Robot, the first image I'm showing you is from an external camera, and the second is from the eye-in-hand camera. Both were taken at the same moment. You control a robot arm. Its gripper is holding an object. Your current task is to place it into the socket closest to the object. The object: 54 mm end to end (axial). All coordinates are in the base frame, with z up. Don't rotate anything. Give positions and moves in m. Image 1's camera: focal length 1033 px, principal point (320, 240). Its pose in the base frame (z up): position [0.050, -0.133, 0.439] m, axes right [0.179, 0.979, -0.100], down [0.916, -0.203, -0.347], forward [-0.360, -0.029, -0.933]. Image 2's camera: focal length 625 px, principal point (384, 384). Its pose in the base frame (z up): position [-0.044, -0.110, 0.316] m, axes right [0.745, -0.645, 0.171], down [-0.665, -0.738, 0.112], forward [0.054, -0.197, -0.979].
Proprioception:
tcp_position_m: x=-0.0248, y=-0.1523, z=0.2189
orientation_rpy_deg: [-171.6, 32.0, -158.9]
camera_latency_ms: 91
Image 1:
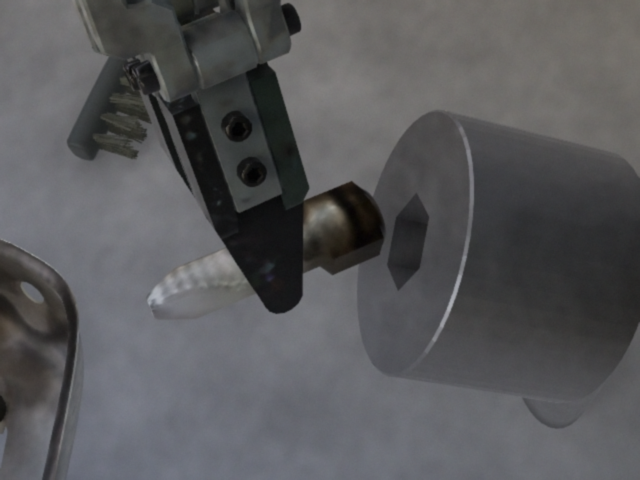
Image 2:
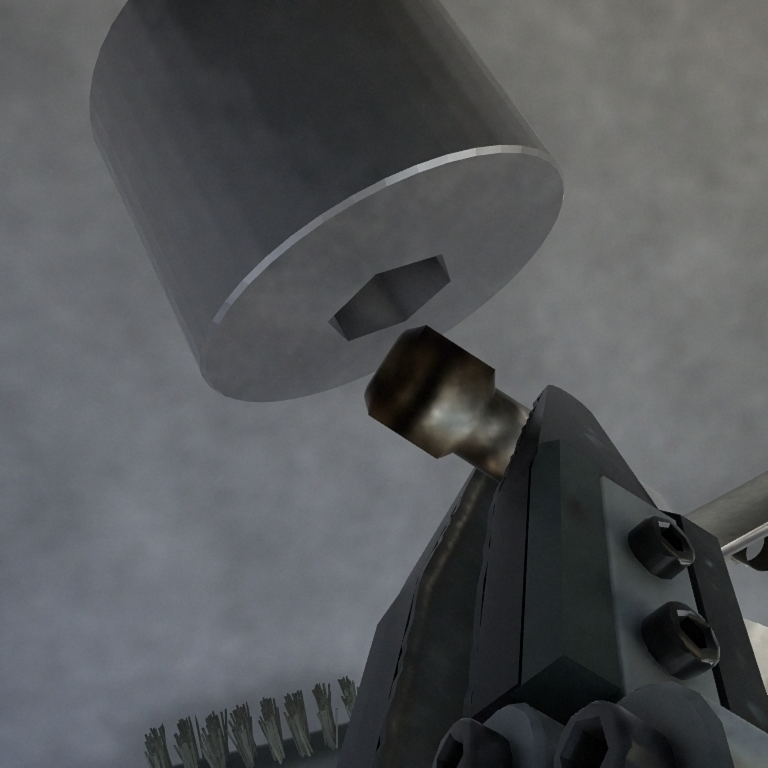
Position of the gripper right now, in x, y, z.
x=-0.0248, y=-0.1523, z=0.2189
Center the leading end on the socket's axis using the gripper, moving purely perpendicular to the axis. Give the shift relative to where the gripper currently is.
x=0.0057, y=-0.0008, z=0.0014
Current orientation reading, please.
[-171.6, 32.0, -158.9]
